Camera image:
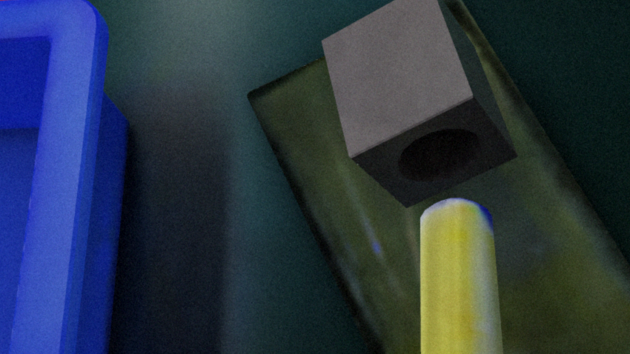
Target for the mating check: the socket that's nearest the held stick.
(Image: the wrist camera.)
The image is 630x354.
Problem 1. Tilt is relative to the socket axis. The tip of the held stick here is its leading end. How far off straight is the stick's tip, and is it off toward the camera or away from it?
9°, away from the camera
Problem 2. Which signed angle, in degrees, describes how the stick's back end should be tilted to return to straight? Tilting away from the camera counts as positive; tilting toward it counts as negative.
+9°
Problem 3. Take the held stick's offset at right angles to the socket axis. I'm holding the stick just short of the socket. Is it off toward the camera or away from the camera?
It's off away from the camera.
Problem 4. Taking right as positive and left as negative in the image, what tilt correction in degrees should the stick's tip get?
-12°
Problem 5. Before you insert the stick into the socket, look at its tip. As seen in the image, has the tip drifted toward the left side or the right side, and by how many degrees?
The right side, 12 degrees
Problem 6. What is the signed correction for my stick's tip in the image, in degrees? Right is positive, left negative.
-12°
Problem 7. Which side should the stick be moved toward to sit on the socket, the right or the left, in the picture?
right
